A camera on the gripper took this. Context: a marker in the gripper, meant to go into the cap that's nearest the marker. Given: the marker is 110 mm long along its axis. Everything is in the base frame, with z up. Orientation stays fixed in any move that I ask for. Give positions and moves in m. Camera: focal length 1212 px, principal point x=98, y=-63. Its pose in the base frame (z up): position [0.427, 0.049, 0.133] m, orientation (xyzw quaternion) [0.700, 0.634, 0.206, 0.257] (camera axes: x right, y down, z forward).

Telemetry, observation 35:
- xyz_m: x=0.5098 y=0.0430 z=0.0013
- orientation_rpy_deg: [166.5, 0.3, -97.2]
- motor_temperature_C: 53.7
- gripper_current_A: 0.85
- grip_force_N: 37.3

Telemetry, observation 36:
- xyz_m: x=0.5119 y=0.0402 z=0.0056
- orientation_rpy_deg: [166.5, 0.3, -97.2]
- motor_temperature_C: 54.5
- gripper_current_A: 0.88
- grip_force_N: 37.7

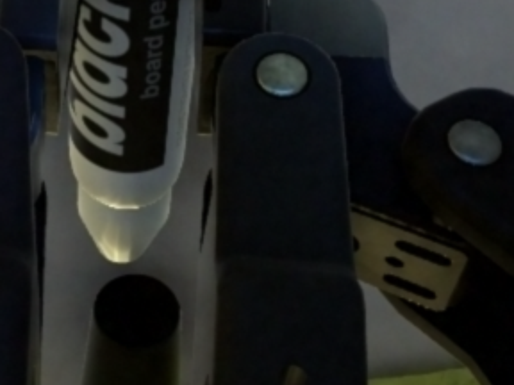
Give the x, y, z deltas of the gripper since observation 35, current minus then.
x=0.0021 y=-0.0028 z=0.0043
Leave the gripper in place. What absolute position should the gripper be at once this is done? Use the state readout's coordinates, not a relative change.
x=0.5119 y=0.0402 z=0.0056
